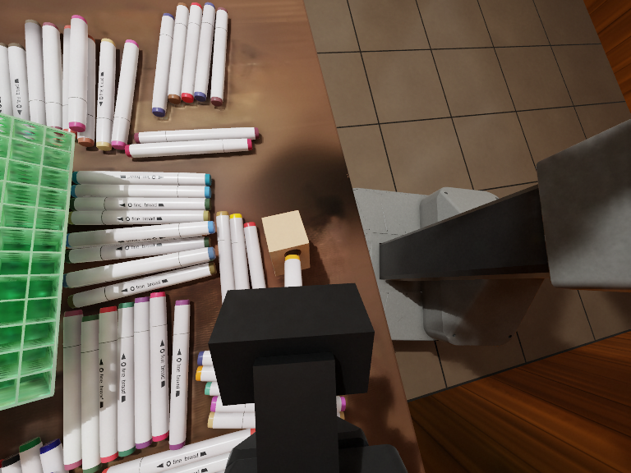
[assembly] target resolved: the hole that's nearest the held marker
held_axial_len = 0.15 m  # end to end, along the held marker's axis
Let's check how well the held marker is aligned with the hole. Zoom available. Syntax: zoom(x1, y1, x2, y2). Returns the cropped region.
zoom(230, 210, 330, 310)
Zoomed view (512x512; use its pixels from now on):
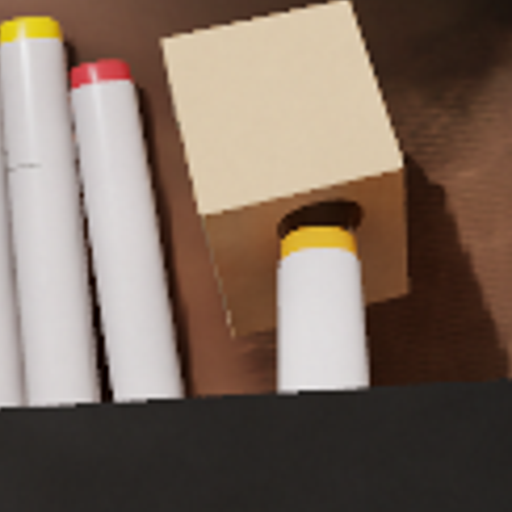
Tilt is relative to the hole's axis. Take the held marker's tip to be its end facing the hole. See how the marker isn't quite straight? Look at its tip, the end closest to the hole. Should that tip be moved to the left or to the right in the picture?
Left
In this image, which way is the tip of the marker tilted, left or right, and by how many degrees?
Right, 11 degrees
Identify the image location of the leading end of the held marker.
(318, 242)
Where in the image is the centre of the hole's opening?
(320, 223)
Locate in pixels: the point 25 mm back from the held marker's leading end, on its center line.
(323, 358)
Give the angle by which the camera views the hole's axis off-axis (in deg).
58°
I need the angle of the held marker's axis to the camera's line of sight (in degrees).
57°
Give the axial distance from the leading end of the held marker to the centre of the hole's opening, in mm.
1.9 mm
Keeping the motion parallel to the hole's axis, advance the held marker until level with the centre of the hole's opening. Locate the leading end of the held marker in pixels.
(316, 234)
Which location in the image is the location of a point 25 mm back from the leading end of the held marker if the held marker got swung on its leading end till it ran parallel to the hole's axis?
(349, 355)
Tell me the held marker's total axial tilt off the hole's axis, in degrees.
11°
